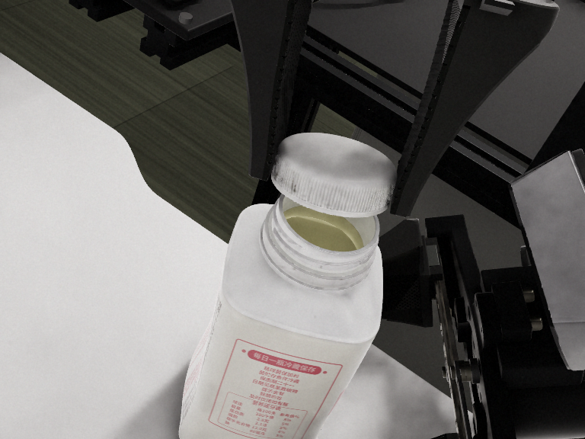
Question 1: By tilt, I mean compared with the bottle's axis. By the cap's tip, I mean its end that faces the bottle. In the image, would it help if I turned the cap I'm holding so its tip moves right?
No

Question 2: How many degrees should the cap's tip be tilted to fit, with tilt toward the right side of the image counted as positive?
-7°

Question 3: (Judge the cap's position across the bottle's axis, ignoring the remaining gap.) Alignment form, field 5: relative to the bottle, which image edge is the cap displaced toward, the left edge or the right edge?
Left edge

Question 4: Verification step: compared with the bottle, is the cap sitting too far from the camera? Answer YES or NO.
YES

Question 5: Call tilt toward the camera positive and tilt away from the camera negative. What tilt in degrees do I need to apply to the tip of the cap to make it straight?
-14°

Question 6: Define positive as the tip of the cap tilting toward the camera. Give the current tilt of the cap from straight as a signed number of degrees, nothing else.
14
